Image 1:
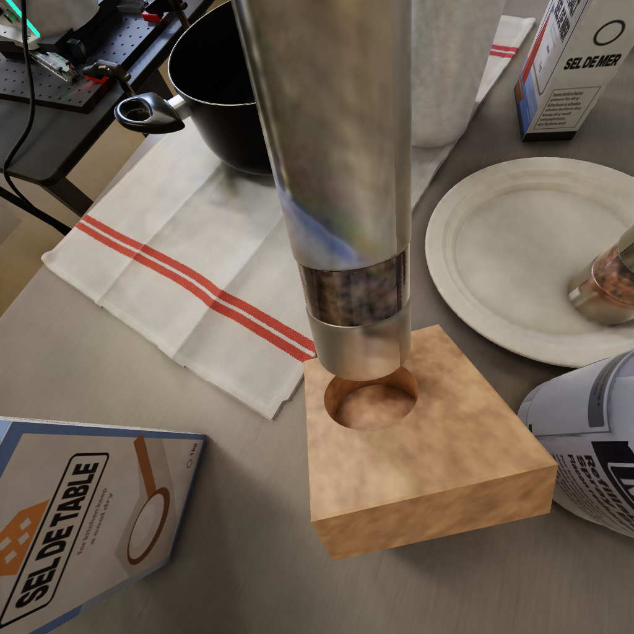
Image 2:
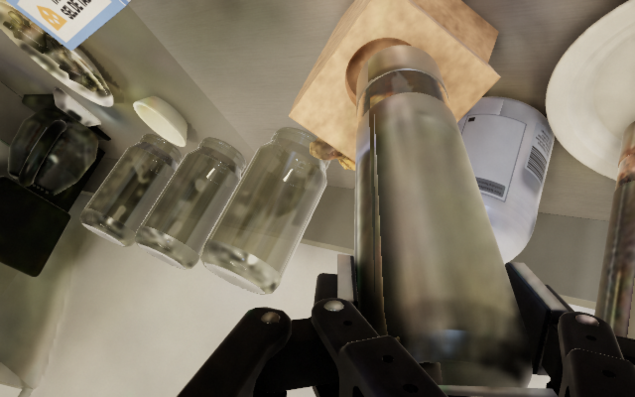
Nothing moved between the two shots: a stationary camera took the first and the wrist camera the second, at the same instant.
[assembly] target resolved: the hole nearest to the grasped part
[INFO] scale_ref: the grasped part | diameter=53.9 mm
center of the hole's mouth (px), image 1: [369, 391]
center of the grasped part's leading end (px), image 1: [362, 347]
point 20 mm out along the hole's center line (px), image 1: [362, 365]
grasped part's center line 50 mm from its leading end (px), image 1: [353, 270]
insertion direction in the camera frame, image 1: [0.28, 0.84, 0.47]
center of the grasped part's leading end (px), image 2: [398, 85]
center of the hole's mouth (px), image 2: [385, 79]
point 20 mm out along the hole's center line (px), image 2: [386, 88]
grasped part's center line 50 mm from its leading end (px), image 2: [404, 124]
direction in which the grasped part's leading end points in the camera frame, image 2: [0.08, -0.64, 0.77]
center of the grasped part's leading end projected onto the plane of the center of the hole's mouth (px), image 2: [395, 73]
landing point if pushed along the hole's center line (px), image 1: [371, 381]
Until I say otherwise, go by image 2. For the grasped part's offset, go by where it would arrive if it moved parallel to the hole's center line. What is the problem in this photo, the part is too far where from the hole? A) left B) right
B
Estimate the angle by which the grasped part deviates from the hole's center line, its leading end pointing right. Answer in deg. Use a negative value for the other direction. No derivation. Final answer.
2
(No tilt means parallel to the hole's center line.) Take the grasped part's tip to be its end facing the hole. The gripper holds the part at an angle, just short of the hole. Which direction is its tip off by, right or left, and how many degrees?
Right, 2 degrees
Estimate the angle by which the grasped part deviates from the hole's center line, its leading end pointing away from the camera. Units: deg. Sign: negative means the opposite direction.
-8
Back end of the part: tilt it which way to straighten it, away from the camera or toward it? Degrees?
Toward the camera, 8°
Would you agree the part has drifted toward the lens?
Yes
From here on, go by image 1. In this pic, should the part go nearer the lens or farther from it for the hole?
Nearer
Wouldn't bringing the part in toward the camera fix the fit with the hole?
Yes
